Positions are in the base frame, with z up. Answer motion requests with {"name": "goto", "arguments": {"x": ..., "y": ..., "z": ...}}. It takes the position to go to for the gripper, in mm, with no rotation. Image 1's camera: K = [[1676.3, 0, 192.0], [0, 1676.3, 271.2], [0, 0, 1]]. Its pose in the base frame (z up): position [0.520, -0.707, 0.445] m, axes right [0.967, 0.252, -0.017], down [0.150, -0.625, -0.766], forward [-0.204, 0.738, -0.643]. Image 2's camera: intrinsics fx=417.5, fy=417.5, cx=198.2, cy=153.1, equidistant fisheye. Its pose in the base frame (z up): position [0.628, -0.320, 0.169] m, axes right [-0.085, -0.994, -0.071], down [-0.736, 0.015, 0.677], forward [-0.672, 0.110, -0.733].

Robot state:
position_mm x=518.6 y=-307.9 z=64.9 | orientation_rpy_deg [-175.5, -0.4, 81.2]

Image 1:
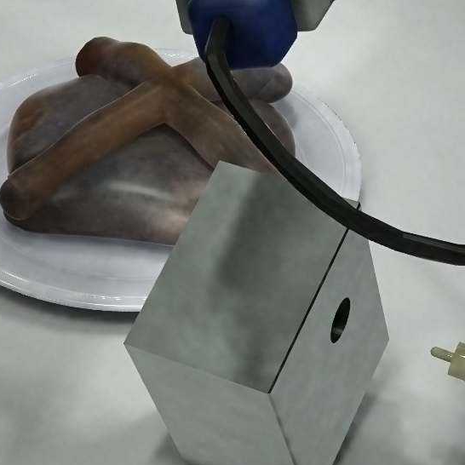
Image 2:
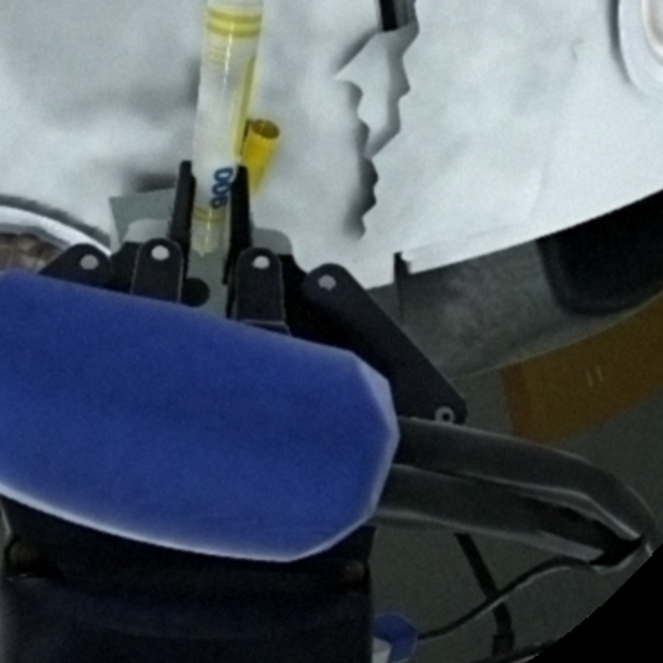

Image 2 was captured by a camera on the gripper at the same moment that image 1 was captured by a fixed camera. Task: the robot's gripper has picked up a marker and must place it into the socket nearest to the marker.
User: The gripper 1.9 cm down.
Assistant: {"name": "goto", "arguments": {"x": 518.6, "y": -307.9, "z": 45.9}}
